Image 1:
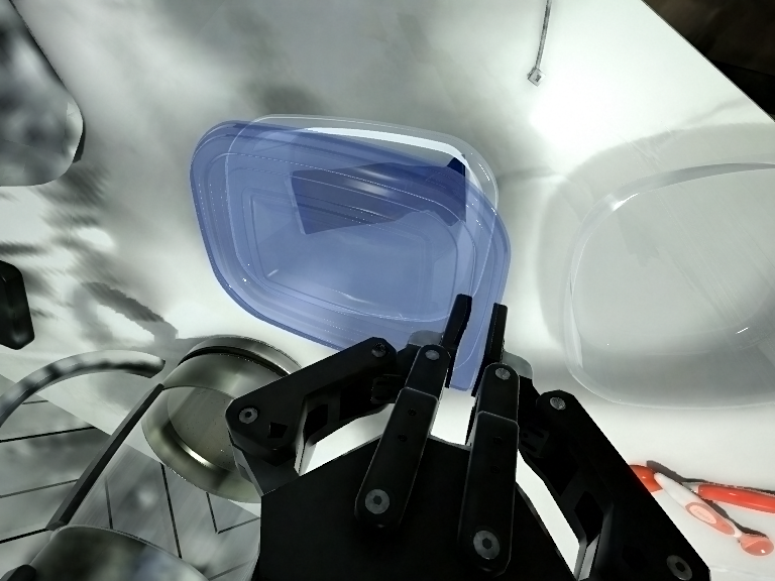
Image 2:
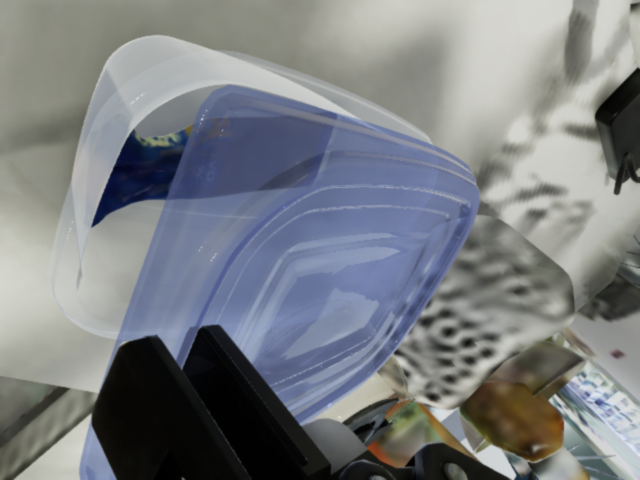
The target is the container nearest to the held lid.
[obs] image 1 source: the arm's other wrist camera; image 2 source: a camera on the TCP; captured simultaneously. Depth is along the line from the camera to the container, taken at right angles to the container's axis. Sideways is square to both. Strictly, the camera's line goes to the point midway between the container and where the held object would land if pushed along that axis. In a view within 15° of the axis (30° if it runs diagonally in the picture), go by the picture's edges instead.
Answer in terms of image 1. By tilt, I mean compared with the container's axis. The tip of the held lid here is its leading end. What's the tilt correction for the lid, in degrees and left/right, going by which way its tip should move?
12° left

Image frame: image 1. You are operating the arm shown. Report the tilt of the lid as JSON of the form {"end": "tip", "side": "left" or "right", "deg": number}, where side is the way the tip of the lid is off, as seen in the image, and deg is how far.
{"end": "tip", "side": "right", "deg": 12}

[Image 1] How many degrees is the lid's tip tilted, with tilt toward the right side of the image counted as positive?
12°

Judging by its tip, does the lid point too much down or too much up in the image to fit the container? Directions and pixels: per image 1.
up

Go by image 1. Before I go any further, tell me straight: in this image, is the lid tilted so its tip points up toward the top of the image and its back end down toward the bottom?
Yes

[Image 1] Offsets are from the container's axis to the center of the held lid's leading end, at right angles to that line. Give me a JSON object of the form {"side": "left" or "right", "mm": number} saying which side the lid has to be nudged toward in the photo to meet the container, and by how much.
{"side": "left", "mm": 1.2}

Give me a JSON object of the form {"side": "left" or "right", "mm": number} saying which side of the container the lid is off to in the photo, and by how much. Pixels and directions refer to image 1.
{"side": "right", "mm": 1.2}
